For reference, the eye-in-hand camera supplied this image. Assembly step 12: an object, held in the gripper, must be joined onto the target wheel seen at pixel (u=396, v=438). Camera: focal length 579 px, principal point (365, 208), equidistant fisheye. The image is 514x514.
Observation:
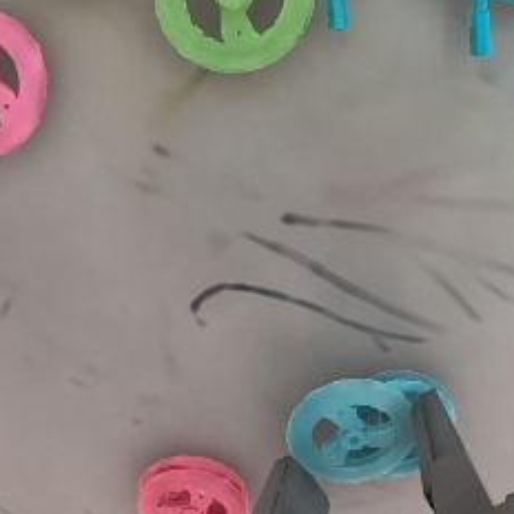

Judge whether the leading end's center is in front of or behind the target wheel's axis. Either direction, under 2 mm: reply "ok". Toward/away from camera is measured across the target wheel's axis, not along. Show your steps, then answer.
Leading end at (351, 426), target wheel at (396, 438)
Gap along the axis ≈ 0.7 mm
Pushed straight on, it lands at (351, 424)
Its miss has a component of 23.0 px toward the viewer
Scale that way ≈ 3.01 px/mm
Offset = 23.0 / 3.01 = 7.6 mm
=> in front

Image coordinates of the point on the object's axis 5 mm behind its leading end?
(354, 440)

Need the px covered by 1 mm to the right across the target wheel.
4.1

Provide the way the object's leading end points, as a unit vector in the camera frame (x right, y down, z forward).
[-0.14, -0.32, 0.94]

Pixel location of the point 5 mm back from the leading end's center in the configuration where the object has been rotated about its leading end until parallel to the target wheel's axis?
(354, 440)

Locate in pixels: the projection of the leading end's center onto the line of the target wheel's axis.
(397, 439)
